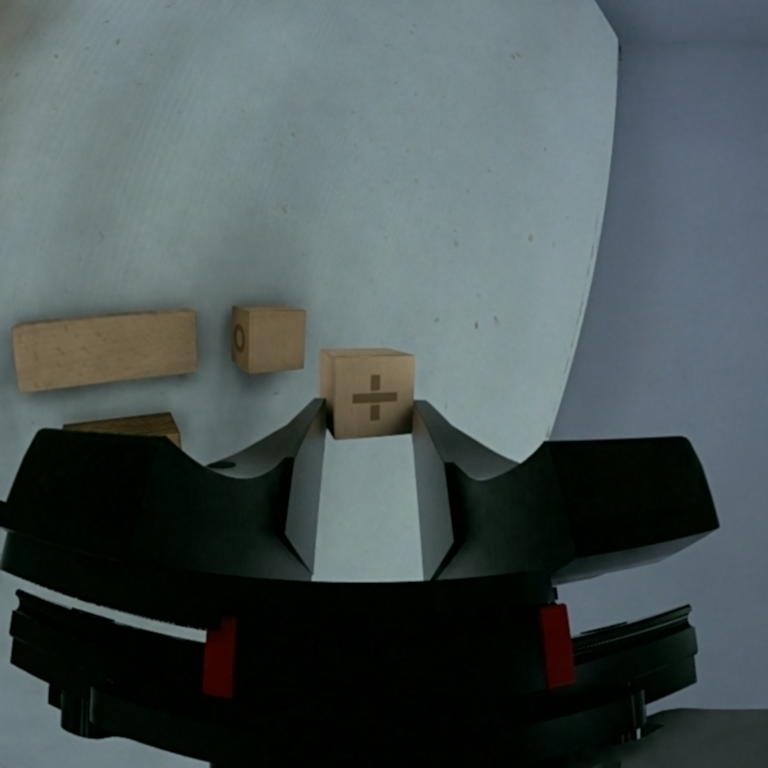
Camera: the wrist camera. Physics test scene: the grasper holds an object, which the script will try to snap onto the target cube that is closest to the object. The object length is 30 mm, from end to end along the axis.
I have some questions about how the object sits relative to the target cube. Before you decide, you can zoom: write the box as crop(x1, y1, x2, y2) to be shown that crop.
crop(250, 270, 490, 510)
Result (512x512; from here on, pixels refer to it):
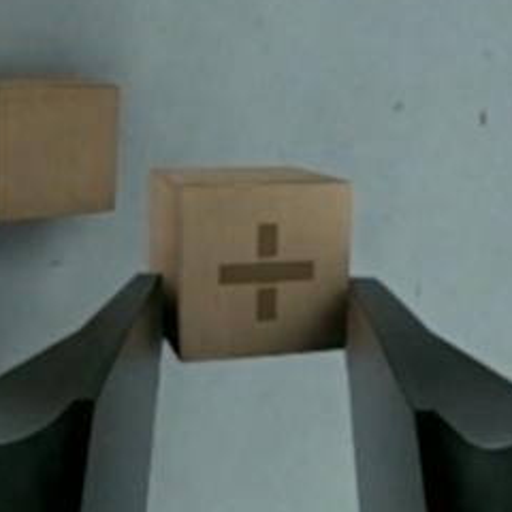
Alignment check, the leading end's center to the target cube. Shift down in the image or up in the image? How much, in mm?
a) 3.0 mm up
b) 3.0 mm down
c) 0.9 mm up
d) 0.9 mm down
a
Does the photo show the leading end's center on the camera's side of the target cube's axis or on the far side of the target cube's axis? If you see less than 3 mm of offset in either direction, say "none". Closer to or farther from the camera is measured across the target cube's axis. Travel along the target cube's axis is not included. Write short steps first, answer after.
Leading end at x=222, y=241, target cube at x=60, y=152
Gap along the axis ≈ 41.6 mm
Pushed straight on, it lands at x=125, y=196
Its miss has a component of 77.8 px away from the camera
Scale that way ≈ 3.79 px/mm
Offset = 77.8 / 3.79 = 20.5 mm
Final answer: Far side
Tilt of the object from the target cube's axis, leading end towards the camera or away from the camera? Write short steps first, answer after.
If it were straight, the object would be seen about 38° from end-on
It's seen about 17° from end-on
Its tail end leans 38 - 17 = 21° towards the camera, so its leading end points away from the camera
Final answer: Away
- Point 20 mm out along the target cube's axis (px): x=97, y=169
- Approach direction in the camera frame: [-0.61, -0.26, 0.75]
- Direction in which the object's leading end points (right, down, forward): [-0.32, -0.17, 0.93]
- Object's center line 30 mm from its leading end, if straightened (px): x=320, y=286
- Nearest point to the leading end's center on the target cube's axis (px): x=148, y=190
